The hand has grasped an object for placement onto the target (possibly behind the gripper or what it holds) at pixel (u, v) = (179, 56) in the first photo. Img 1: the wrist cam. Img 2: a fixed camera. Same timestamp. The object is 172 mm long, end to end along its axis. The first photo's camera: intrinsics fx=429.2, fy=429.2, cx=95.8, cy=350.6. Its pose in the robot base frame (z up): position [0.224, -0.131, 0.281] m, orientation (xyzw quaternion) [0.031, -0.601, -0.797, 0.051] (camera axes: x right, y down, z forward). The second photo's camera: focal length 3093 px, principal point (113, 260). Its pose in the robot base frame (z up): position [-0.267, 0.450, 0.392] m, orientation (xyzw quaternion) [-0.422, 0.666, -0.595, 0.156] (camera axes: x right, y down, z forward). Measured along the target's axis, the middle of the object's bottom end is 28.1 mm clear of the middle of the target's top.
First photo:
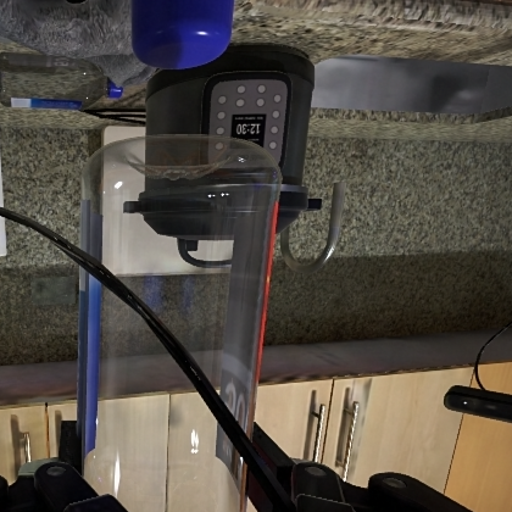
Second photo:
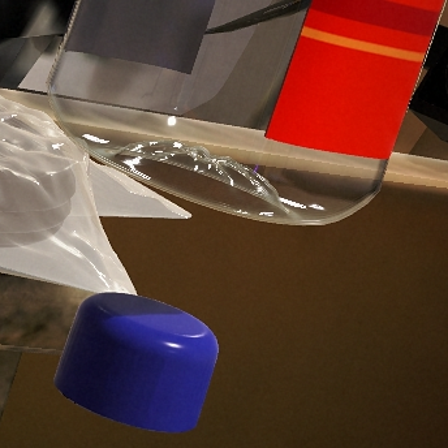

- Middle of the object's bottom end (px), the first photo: (176, 153)
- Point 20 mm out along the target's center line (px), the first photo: (177, 126)
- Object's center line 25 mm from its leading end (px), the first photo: (171, 230)
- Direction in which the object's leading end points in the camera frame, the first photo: [0.03, -0.98, -0.21]
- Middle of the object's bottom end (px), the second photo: (197, 187)
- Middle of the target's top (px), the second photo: (154, 313)
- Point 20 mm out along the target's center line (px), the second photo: (183, 223)
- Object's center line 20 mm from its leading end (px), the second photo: (228, 94)
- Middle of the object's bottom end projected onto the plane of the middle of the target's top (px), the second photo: (156, 313)
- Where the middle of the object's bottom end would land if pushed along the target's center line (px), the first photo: (180, 55)
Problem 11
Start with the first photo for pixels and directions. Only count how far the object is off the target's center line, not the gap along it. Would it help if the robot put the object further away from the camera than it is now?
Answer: Yes
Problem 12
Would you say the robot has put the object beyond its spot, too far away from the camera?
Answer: No
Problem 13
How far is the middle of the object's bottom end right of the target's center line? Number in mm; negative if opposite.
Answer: 0.0
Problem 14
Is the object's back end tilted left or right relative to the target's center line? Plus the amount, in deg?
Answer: 1° left
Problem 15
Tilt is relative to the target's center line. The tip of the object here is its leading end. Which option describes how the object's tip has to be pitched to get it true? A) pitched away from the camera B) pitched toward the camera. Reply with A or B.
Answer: B
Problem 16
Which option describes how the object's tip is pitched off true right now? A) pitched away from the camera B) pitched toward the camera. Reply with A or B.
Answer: A
